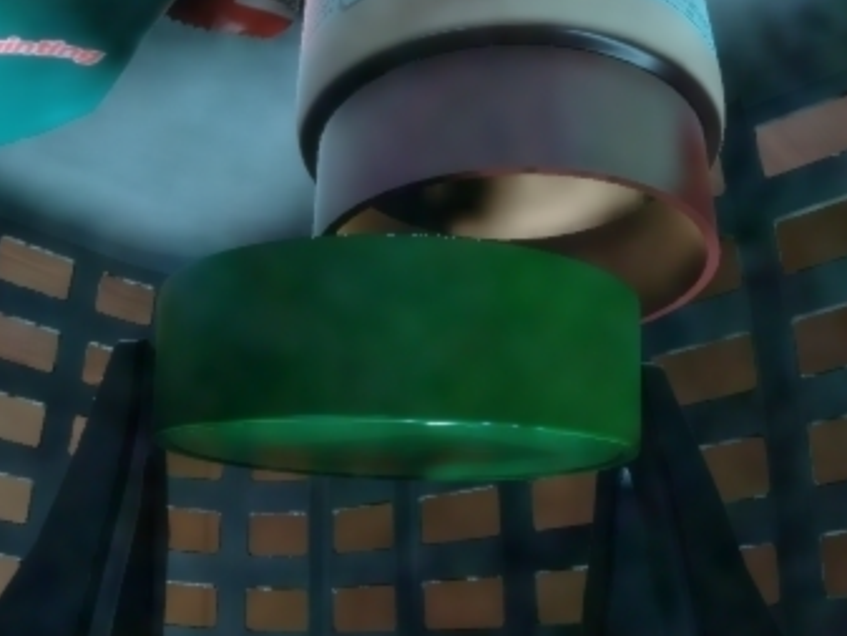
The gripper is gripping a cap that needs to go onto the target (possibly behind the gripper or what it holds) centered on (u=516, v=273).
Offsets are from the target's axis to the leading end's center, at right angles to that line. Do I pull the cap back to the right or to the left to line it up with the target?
right
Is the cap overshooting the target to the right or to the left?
left
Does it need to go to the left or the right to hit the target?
right
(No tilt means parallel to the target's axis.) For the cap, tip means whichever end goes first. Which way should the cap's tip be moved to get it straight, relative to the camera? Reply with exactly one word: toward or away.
away
